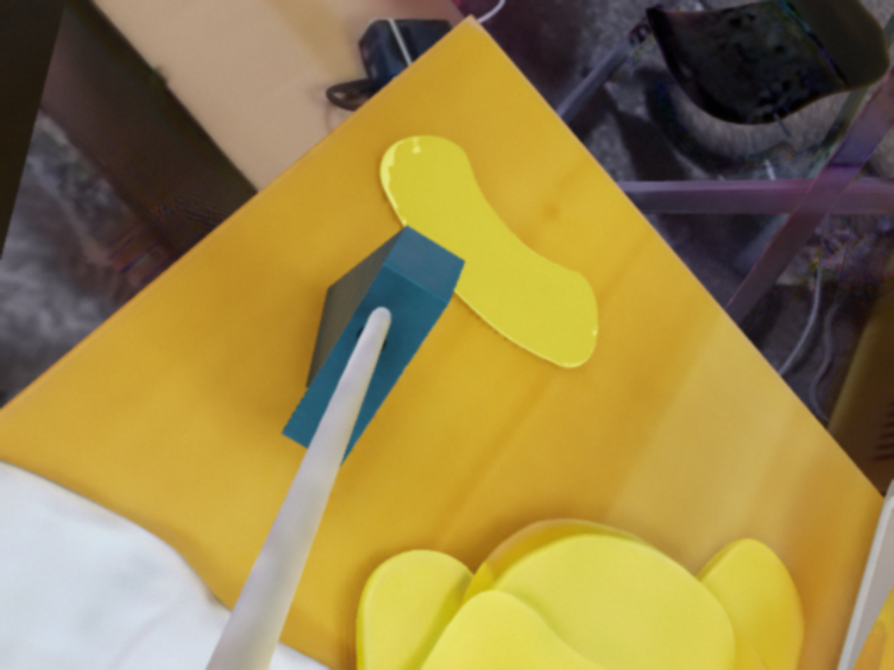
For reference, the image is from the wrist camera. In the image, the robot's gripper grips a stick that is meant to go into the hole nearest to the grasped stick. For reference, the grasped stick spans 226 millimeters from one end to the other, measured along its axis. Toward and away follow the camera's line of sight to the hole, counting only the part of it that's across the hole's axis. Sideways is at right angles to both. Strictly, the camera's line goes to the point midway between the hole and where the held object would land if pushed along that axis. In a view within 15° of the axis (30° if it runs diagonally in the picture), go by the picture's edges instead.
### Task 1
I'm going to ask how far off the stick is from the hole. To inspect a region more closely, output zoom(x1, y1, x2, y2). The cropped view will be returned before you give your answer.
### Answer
zoom(310, 230, 470, 390)
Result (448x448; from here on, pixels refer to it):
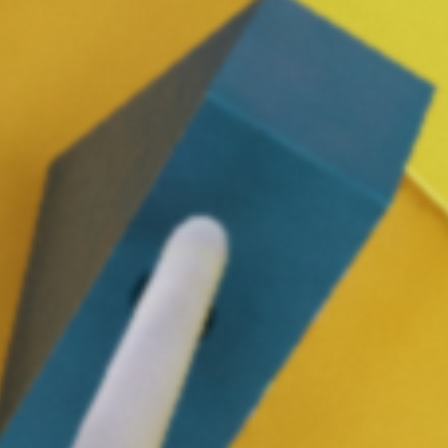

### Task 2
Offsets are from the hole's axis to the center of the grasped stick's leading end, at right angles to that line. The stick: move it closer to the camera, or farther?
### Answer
Farther

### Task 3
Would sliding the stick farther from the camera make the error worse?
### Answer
No

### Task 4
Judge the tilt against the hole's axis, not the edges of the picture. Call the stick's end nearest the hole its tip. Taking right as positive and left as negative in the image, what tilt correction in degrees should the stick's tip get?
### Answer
3°

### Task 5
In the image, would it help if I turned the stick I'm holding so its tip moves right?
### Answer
Yes

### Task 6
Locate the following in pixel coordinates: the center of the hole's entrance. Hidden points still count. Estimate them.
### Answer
(171, 308)

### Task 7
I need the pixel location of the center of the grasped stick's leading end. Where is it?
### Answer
(204, 233)

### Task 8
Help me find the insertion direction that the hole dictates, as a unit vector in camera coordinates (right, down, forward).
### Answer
[0.16, -0.43, 0.89]

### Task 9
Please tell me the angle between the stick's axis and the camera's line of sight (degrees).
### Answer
27

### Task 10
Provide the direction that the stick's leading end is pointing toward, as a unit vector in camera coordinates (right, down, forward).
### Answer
[0.10, -0.44, 0.89]

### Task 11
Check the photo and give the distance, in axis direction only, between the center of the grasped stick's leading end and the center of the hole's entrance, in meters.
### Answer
0.0019

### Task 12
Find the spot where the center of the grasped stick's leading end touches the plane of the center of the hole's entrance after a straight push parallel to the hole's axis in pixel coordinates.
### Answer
(209, 224)
